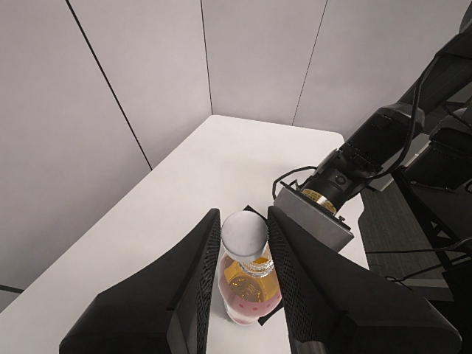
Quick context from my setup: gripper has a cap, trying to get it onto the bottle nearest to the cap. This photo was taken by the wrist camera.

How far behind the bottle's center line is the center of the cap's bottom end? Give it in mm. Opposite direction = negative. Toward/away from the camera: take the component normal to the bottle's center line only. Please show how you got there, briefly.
Leading end at (244,238), bottle at (257,246)
Gap along the axis ≈ 5.5 mm
Pushed straight on, it lands at (244,242)
Its miss has a component of 1.5 px away from the viewer
Scale that way ≈ 1.42 px/mm
Offset = 1.5 / 1.42 = 1.1 mm
Answer: 1.1
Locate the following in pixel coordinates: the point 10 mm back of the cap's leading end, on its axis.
(244,232)
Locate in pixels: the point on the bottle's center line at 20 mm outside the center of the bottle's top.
(260,233)
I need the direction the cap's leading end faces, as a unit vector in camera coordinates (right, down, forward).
[0.07, 0.69, 0.72]
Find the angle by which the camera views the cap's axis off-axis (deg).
23 degrees
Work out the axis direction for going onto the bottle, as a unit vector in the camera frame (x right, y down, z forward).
[-0.01, 0.71, 0.70]
